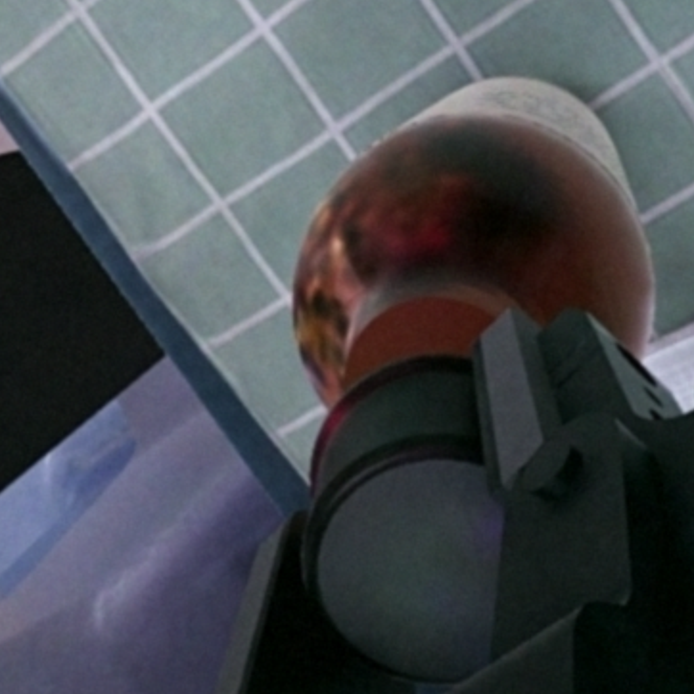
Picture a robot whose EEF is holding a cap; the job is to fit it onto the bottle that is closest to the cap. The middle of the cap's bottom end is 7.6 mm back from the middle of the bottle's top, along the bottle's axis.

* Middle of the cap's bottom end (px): (441, 474)
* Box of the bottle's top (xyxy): [342, 296, 537, 480]
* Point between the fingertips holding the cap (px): (443, 497)
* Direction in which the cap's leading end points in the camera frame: [0.01, -0.24, 0.97]
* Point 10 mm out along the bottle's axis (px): (427, 421)
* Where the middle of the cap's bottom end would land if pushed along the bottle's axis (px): (449, 448)
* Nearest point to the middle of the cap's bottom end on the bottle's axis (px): (430, 414)
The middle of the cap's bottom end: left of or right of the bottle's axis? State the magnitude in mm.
Right, 3.7 mm
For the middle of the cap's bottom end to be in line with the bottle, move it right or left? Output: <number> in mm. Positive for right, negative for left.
-3.7
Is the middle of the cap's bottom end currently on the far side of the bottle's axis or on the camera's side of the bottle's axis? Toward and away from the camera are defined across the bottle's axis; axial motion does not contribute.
Far side
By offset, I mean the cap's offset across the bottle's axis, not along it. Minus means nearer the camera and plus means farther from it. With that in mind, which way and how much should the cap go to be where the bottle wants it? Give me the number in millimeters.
-7.6 mm
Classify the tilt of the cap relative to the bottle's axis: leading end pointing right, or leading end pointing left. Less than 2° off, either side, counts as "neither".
Left
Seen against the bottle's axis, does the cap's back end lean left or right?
Right
